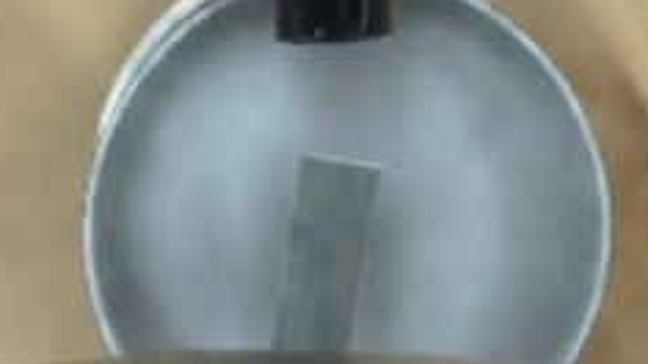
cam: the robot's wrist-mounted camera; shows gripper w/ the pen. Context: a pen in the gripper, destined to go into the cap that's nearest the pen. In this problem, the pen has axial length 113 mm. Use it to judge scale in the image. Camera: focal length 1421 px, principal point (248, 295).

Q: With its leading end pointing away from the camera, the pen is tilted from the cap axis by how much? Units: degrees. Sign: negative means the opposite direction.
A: -1

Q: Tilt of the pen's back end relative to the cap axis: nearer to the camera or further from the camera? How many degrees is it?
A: Further, 1°

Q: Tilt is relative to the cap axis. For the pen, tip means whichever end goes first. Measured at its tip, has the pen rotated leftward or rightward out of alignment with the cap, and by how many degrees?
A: Rightward, 12°

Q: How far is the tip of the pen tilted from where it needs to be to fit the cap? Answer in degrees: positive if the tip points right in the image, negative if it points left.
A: +12°
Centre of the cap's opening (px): (335, 40)
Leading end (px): (341, 160)
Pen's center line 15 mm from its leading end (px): (319, 295)
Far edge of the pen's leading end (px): (341, 158)
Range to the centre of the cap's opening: 15.5 cm
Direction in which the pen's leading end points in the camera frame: [0.15, -0.98, -0.16]
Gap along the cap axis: 12.9 mm
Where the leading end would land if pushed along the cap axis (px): (335, 40)
